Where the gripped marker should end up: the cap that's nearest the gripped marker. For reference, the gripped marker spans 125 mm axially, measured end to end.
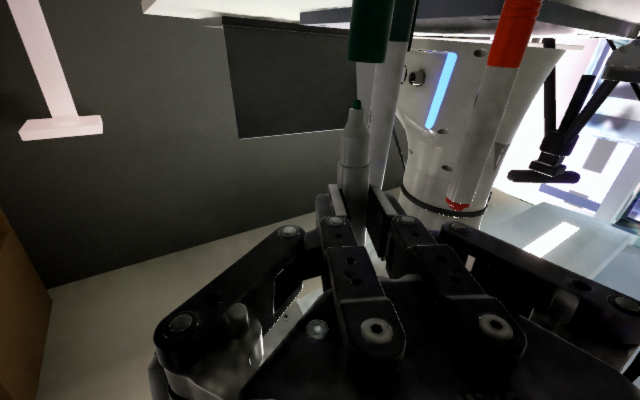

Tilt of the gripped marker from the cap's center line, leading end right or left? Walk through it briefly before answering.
Leading end at (357,99)
50 mm back along its center line: (352,197)
If it were straight, that would be at (347,196)
The difference has a component of 5.7 px right
At about 1.88 px/mm, that's 5.7 / 1.88 = 3.0 mm
Its back end leans asin(3.0 / 50) = 3° that way, so its leading end points left
Answer: left
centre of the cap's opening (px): (365,61)
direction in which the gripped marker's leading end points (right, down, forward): [-0.01, -0.89, -0.46]
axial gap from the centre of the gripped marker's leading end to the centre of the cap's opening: 16.0 mm
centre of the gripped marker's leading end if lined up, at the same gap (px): (361,101)
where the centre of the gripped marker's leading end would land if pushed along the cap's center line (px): (361,60)
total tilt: 4°
